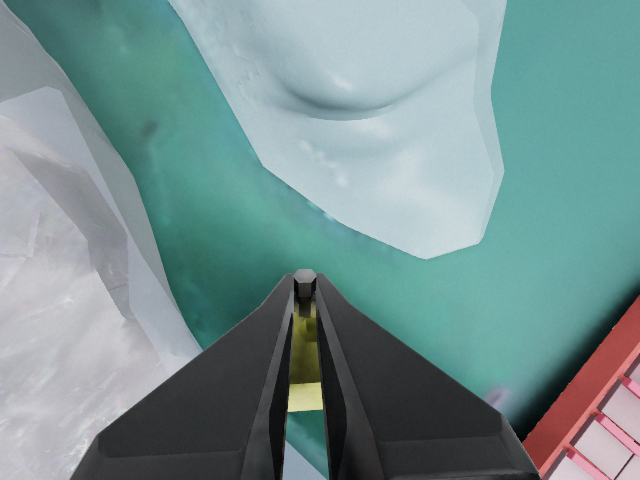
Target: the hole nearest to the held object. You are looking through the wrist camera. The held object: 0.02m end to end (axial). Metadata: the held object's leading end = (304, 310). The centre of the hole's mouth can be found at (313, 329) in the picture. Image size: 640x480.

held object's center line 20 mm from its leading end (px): (304, 274)
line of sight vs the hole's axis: 32°
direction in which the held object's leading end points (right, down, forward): [-0.04, 0.86, 0.51]
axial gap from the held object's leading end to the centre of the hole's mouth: 5 mm
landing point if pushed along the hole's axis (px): (305, 317)
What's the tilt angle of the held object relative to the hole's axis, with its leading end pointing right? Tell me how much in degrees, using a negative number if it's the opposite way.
-4
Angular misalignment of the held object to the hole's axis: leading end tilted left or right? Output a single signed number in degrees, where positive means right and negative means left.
-4
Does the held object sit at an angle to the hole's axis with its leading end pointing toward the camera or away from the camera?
toward
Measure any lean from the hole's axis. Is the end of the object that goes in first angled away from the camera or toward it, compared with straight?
toward
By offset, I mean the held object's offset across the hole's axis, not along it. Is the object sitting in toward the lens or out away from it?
out
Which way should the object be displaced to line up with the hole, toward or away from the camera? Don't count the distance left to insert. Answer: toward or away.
toward
